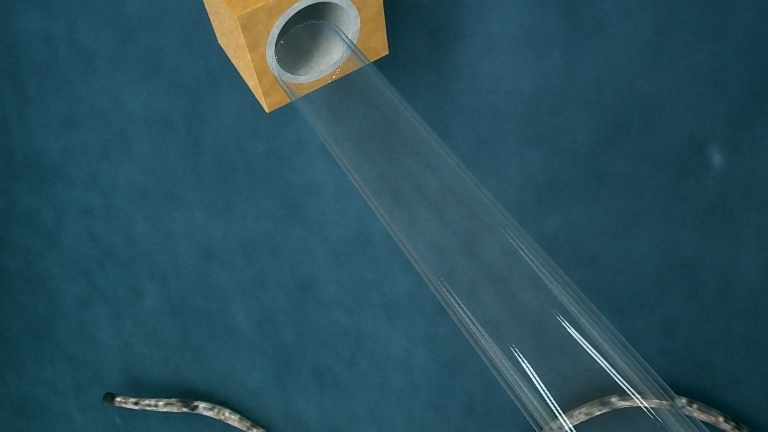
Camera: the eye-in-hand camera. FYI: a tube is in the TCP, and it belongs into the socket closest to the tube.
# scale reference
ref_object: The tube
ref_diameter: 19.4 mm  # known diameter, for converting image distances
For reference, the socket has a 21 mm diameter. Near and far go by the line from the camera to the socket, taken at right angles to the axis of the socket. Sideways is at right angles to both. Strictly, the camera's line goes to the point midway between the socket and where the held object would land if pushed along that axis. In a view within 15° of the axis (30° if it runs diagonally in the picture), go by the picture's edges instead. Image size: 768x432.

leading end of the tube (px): (309, 56)
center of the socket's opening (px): (314, 40)
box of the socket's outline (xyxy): [274, 1, 352, 76]
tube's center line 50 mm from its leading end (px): (418, 188)
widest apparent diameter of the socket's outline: 87 px
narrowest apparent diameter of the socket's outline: 63 px
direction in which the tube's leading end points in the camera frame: [-0.48, -0.64, 0.60]
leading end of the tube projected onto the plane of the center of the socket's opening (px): (299, 43)
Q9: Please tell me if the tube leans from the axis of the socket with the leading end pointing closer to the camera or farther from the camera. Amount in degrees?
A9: farther, 6°
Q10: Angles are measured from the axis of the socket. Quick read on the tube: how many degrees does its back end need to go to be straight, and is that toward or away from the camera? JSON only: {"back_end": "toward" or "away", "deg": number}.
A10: {"back_end": "away", "deg": 6}
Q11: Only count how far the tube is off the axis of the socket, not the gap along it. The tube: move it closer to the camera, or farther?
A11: Farther
